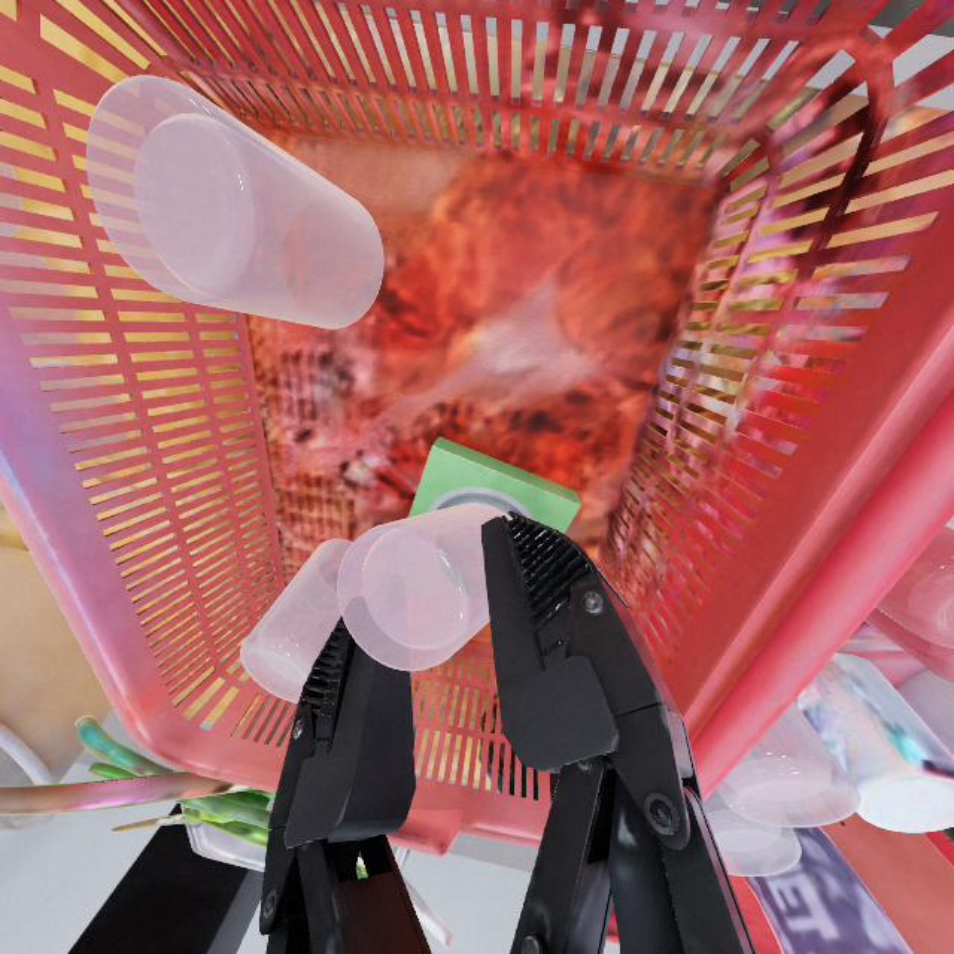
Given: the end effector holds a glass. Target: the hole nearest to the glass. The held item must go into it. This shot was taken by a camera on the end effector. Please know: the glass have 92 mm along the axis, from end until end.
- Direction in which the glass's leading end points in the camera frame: [0.34, 0.06, 0.94]
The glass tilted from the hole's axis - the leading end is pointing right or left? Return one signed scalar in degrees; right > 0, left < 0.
+17
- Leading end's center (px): [480, 552]
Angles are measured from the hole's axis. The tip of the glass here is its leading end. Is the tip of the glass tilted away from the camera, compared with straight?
Yes
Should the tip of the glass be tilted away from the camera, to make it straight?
No
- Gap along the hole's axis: 16.8 mm
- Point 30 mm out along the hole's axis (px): [476, 565]
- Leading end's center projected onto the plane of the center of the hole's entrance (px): [482, 536]
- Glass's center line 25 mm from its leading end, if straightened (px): [475, 580]
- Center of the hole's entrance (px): [481, 536]
